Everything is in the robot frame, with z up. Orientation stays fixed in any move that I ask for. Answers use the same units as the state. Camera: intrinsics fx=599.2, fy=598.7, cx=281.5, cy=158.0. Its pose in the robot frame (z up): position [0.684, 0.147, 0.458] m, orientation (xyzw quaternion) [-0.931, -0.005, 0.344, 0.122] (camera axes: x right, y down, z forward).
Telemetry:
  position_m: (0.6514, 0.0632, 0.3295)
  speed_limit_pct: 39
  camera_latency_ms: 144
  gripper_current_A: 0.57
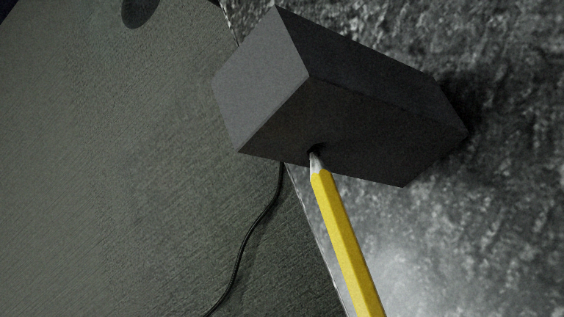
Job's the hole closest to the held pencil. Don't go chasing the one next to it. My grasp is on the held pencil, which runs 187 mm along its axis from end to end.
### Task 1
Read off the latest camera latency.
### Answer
144 ms
